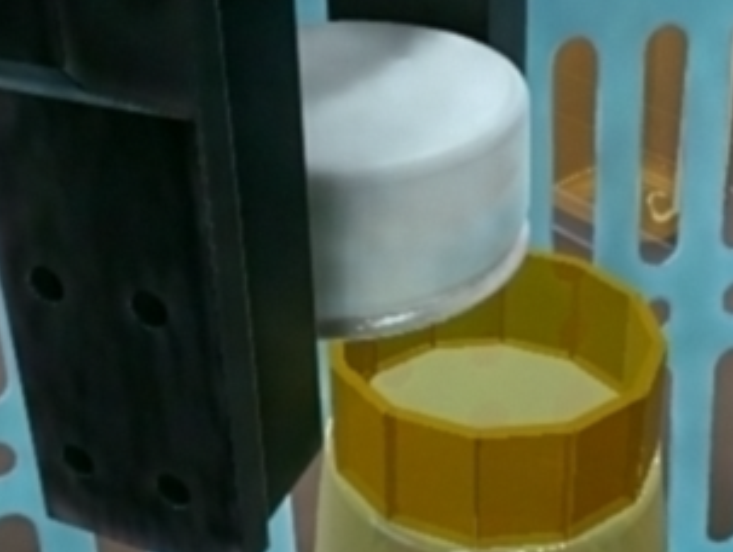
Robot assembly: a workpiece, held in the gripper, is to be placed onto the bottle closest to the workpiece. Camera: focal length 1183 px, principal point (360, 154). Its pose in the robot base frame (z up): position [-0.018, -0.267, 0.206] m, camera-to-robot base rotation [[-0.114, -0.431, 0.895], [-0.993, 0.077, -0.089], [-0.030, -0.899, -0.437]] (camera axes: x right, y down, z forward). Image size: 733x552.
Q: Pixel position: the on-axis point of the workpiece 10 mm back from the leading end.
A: (335, 147)
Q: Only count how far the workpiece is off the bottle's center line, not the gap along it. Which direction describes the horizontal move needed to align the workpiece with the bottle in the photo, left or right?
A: Right
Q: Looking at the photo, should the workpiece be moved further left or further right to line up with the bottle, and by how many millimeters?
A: Further right, 15.4 mm
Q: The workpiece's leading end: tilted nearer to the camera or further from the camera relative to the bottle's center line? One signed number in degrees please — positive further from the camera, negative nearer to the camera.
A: 0
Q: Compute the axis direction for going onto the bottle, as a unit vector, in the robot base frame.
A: [0.00, 0.00, -1.00]
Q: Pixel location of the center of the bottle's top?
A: (493, 328)
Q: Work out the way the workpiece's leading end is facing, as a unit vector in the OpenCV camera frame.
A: [0.04, 0.90, 0.44]
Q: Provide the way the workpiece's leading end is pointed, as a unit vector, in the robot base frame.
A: [0.00, -0.01, -1.00]
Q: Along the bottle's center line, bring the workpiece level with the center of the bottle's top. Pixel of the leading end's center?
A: (341, 275)
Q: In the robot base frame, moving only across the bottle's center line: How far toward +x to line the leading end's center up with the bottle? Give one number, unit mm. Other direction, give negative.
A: -12.1
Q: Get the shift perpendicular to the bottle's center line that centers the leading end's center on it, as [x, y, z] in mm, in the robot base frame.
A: [-12.1, -13.7, 0.0]
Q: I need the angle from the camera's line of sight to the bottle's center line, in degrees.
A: 56
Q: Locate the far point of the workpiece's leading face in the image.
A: (347, 152)
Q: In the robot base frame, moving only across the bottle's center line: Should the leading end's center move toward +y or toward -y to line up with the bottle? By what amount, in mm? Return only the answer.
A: 13.7 mm -y
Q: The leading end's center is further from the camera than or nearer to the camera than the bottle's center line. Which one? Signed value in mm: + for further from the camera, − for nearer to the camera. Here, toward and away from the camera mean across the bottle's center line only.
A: 10.0
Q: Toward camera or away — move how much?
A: 10.0 mm toward the camera.
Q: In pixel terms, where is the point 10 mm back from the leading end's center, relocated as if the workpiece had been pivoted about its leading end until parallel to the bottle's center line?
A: (335, 147)
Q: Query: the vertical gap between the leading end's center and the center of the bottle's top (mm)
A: 5.0
